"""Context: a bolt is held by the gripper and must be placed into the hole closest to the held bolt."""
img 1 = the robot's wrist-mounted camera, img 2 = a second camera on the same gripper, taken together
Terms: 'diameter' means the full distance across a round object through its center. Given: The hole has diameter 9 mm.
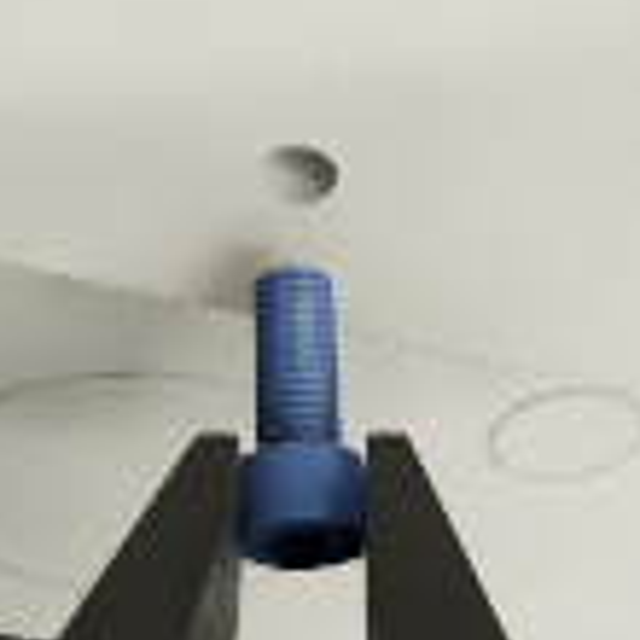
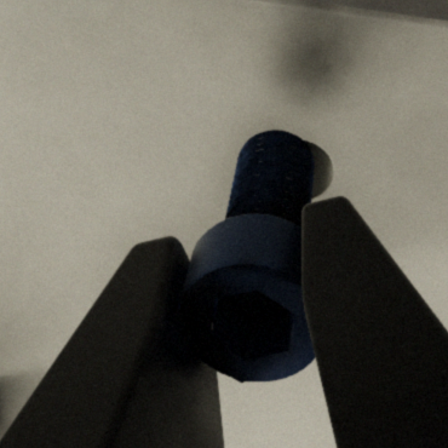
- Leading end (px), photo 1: (293, 286)
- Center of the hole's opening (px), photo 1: (291, 178)
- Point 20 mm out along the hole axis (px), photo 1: (300, 337)
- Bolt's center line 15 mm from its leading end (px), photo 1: (298, 419)
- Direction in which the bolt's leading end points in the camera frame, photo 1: [-0.02, -0.85, 0.53]
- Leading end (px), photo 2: (276, 160)
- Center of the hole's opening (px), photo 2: (294, 171)
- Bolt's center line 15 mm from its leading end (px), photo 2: (264, 238)
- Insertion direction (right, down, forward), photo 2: [0.15, -0.53, 0.83]
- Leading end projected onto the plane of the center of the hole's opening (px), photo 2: (280, 119)
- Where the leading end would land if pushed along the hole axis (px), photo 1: (290, 227)
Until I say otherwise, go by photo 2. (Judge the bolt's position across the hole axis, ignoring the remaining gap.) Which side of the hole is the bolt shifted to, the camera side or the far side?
The camera side, 7 mm.
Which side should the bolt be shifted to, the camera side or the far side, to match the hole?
The far side, 7 mm.
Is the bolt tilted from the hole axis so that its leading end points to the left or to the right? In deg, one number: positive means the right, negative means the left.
2
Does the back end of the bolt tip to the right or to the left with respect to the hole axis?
Left
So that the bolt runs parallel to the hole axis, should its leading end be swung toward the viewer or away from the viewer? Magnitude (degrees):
7° toward
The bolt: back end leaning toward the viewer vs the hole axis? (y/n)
Yes
